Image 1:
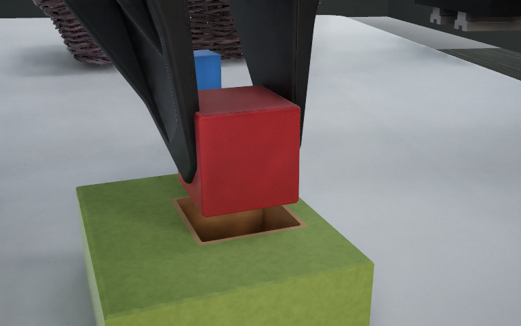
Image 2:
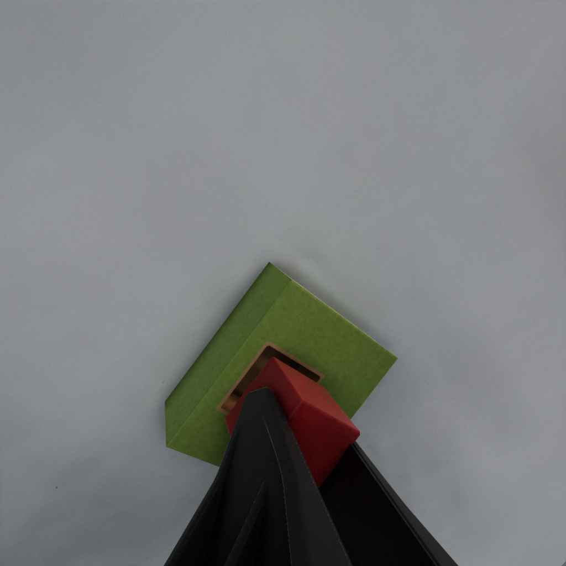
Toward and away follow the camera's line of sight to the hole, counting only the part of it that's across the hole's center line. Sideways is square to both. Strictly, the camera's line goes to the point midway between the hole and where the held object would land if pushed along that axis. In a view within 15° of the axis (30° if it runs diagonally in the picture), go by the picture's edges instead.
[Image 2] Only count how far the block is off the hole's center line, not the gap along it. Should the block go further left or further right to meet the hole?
right

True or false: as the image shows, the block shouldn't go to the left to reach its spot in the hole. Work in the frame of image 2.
True
